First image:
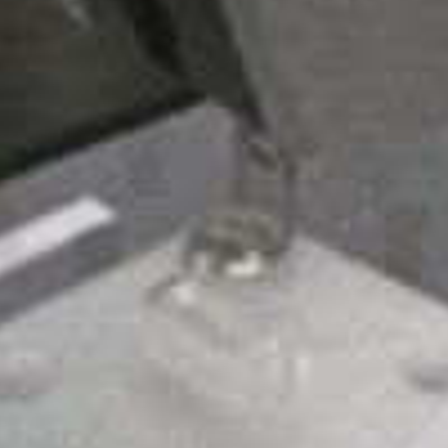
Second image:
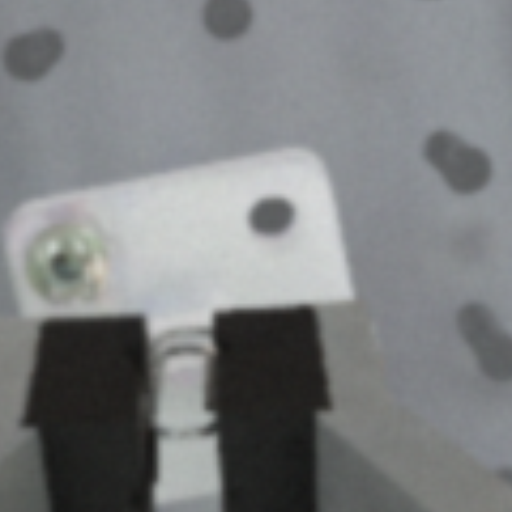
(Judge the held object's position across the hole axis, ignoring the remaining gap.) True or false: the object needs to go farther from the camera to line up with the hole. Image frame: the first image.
False
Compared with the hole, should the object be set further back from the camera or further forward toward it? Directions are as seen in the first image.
Further forward
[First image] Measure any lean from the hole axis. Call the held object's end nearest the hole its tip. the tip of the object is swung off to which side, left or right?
left
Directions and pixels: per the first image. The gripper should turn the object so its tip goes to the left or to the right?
So the tip goes to the right.
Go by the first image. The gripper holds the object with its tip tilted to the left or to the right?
The tip is tilted to the left.
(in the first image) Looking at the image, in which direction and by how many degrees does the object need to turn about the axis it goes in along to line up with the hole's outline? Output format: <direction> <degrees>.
counterclockwise 9
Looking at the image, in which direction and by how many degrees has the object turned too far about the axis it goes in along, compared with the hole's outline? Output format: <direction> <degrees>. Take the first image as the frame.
clockwise 9
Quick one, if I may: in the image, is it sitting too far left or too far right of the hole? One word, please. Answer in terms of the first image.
right
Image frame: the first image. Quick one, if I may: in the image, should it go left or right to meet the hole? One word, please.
left
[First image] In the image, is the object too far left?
No
